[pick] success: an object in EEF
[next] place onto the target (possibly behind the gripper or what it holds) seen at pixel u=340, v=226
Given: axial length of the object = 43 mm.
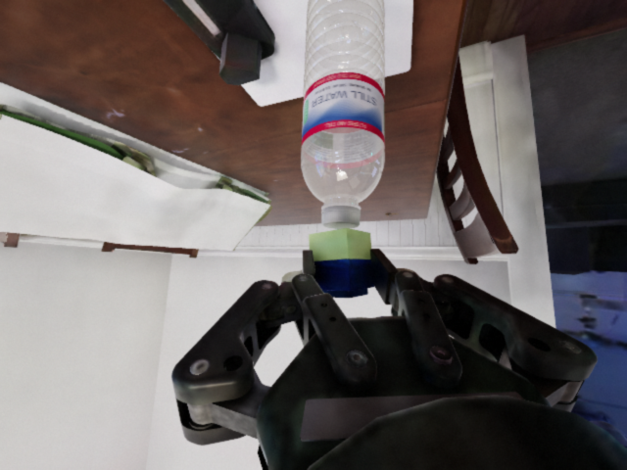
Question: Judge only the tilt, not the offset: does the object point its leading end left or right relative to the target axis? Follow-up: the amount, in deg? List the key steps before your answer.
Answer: Leading end at (339, 233)
30 mm back along its center line: (342, 276)
If it were straight, that would be at (338, 276)
The difference has a component of 3.2 px right
At about 1.45 px/mm, that's 3.2 / 1.45 = 2.2 mm
Its tail end leans asin(2.2 / 30) = 4° that way, so its leading end points left
Answer: left, 4°
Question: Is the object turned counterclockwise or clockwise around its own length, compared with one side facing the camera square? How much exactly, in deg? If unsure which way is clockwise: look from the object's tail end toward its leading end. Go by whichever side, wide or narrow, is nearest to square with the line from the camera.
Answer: counterclockwise, 34°
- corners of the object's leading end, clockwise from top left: (308, 234), (346, 227), (370, 232), (334, 238)
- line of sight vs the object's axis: 81°
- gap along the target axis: 6.2 mm
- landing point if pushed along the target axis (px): (340, 225)
